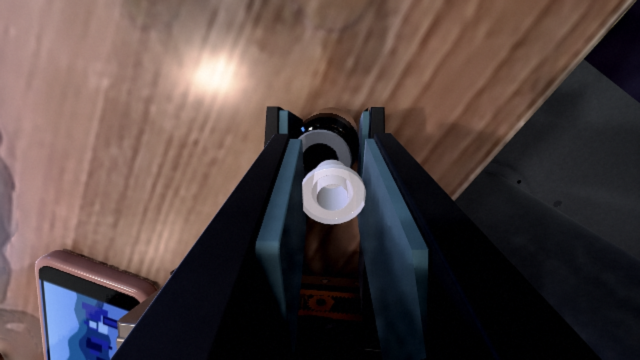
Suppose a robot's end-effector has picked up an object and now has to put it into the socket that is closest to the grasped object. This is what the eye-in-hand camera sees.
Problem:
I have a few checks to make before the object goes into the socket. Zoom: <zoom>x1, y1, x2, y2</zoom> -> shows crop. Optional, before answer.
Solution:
<zoom>280, 110, 380, 210</zoom>
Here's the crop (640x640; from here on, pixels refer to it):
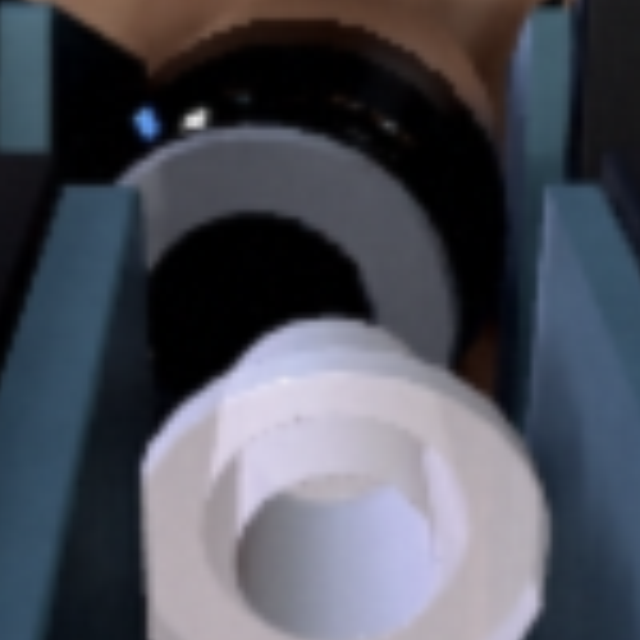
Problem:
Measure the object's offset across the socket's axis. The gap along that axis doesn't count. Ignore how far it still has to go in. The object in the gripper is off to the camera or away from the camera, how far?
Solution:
Away from the camera, 1.9 mm.
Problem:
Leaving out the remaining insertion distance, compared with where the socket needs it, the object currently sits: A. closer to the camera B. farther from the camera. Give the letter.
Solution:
B
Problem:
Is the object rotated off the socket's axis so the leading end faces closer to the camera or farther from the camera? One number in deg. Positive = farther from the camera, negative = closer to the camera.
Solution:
-7
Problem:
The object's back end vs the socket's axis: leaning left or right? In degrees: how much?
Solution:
8° right
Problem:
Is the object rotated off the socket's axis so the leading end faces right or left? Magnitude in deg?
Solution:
8° left
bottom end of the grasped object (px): (328, 415)
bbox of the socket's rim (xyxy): [143, 219, 372, 440]
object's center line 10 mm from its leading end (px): (335, 532)
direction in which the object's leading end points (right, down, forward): [0.01, -0.49, 0.87]
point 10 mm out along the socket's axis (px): (229, 399)
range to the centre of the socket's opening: 7.7 cm
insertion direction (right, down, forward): [0.11, -0.35, 0.93]
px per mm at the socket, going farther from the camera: 20.2
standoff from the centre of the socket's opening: 2.9 mm
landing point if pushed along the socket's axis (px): (332, 395)
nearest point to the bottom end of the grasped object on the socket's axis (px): (249, 350)
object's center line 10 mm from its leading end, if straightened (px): (310, 496)
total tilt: 11°
